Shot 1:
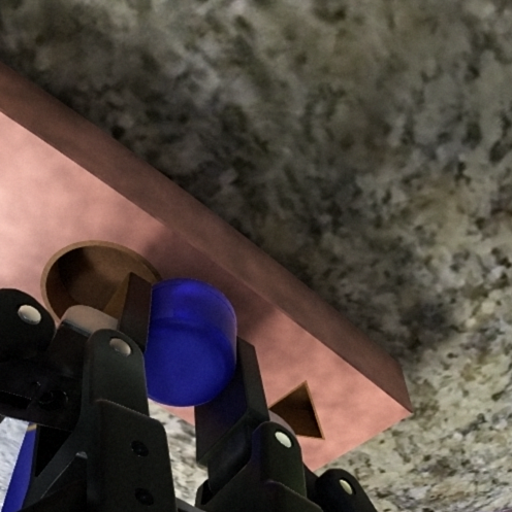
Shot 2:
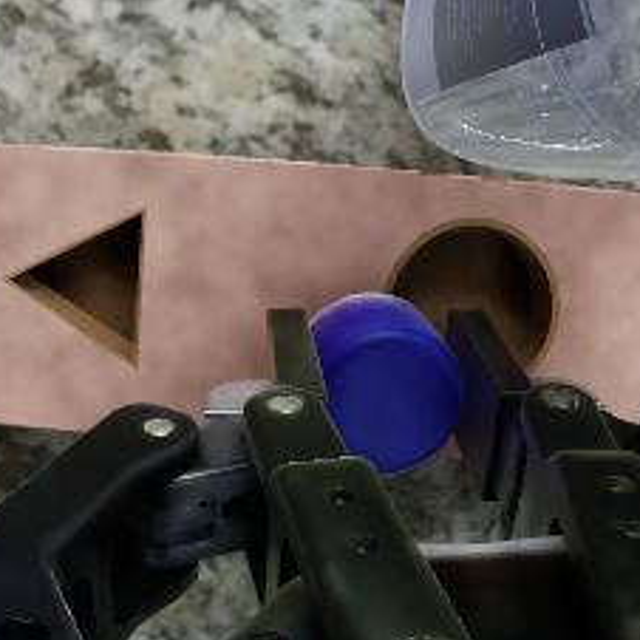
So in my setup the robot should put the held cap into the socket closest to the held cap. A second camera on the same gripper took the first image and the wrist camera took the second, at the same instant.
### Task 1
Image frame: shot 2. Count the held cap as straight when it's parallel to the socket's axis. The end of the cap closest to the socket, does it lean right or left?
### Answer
It leans left.
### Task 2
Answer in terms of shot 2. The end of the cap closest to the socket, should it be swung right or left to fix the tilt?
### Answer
It should be swung right.
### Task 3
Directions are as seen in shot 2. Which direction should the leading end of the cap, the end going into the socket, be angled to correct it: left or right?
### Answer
right
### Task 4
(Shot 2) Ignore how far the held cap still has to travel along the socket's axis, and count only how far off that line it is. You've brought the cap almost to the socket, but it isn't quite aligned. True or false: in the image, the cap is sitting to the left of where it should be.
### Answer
True
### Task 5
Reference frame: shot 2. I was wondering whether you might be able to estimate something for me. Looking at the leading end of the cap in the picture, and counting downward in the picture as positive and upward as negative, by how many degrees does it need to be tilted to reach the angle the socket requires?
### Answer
+7°
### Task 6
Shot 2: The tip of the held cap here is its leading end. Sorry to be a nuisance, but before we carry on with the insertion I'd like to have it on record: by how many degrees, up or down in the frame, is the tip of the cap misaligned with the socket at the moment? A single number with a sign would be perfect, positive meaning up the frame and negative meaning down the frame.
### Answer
+7°
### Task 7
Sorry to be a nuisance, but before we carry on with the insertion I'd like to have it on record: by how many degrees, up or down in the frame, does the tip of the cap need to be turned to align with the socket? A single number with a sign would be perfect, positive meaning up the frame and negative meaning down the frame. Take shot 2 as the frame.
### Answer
-7°
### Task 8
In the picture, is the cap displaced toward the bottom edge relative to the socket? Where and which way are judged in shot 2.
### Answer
Yes
